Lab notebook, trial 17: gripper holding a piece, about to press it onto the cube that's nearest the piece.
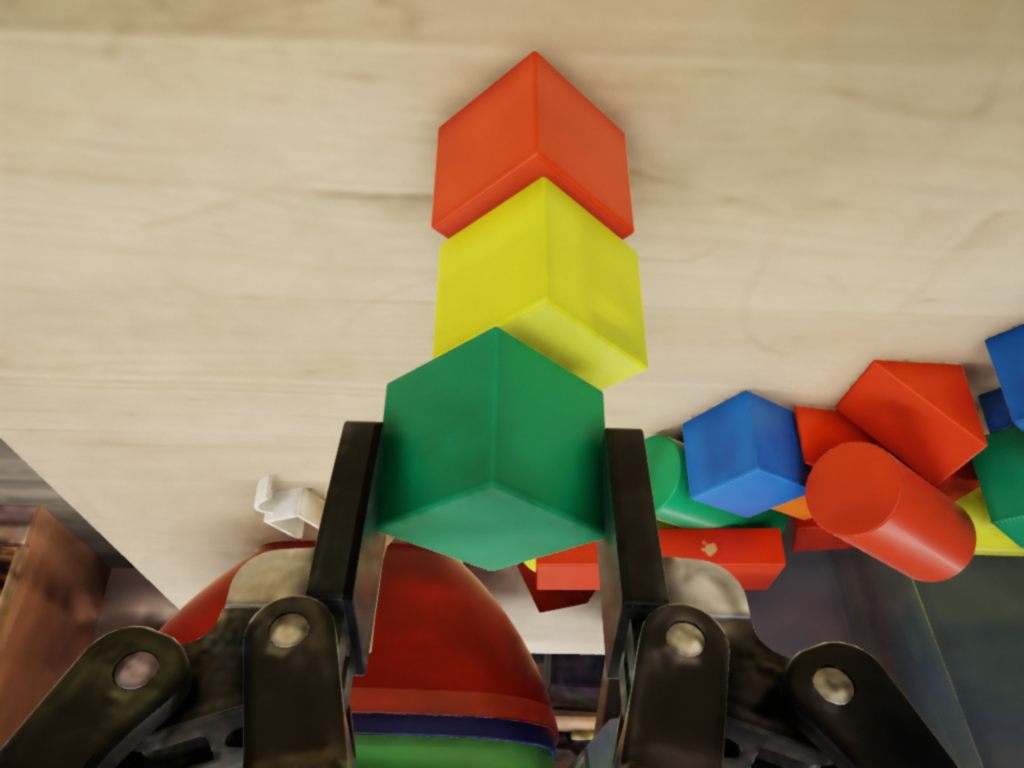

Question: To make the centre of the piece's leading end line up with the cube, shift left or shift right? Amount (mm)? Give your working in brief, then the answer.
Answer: Leading end at [495, 386], cube at [540, 366]
Gap along the axis ≈ 3.0 mm
Pushed straight on, it lands at [495, 372]
Its miss has a component of 45.1 px left
Scale that way ≈ 5.3 px/mm
Offset = 45.1 / 5.3 = 8.5 mm
So: Right, 8.5 mm

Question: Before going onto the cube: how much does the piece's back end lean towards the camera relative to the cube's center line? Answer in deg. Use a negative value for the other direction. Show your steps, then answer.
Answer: Leading end at [495, 386]
20 mm back along its center line: [492, 484]
If it were straight, that would be at [493, 483]
The difference has a component of 0.4 px farther from the camera
At about 2.4 px/mm, that's 0.4 / 2.4 = 0.2 mm
Its back end leans asin(0.2 / 20) = 1° that way, so its leading end points closer to the camera
So: -1

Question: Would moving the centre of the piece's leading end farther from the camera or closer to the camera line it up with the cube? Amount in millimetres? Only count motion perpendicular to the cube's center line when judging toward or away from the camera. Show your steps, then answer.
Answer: Leading end at [495, 386], cube at [540, 366]
Gap along the axis ≈ 3.0 mm
Pushed straight on, it lands at [495, 372]
Its miss has a component of 6.2 px farther from the camera
Scale that way ≈ 2.85 px/mm
Offset = 6.2 / 2.85 = 2.2 mm
So: Closer, 2.2 mm

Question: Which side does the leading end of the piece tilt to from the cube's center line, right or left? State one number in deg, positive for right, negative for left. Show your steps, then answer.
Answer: Leading end at [495, 386]
20 mm back along its center line: [492, 484]
If it were straight, that would be at [493, 483]
The difference has a component of 0.8 px left
At about 5.7 px/mm, that's 0.8 / 5.7 = 0.1 mm
Its back end leans asin(0.1 / 20) = 0° that way
So: 0

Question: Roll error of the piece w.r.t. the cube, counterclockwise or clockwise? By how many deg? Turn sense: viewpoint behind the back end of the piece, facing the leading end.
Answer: 0°
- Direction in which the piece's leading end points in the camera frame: [0.01, -0.86, 0.52]
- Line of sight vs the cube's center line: 57°
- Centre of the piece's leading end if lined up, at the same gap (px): [541, 380]
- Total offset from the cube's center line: 8.8 mm
